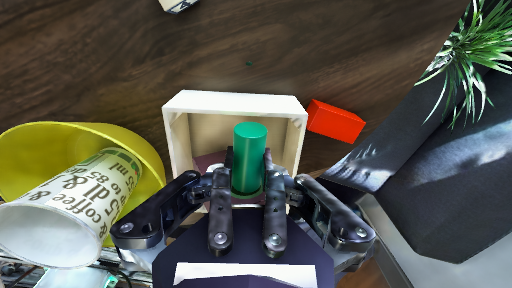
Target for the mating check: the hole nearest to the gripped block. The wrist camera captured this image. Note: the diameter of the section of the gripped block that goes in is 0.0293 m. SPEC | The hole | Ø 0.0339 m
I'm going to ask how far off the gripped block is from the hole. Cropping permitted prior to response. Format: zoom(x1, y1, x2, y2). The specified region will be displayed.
zoom(220, 110, 330, 220)
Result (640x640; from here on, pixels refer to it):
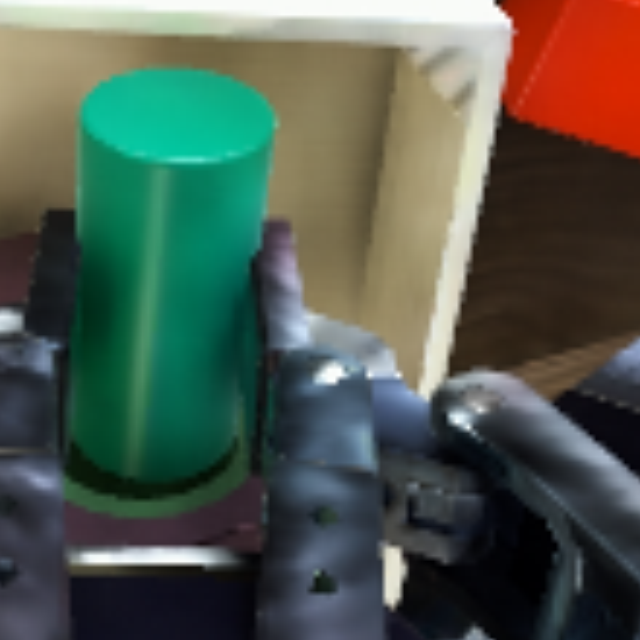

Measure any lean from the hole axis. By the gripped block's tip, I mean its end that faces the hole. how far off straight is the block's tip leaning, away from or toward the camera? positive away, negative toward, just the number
+3.6°

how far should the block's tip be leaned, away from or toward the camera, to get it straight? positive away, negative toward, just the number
-3.6°
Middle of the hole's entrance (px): (142, 430)
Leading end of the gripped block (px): (153, 422)
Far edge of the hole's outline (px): (145, 369)
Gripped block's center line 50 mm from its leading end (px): (167, 174)
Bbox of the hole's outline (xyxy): [44, 370, 240, 499]
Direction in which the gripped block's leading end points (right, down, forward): [-0.06, 0.84, 0.54]
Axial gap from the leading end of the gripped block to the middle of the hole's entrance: 2 mm
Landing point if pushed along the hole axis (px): (153, 429)
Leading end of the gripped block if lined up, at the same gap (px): (143, 423)
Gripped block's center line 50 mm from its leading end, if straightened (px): (166, 163)
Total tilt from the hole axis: 3.7°
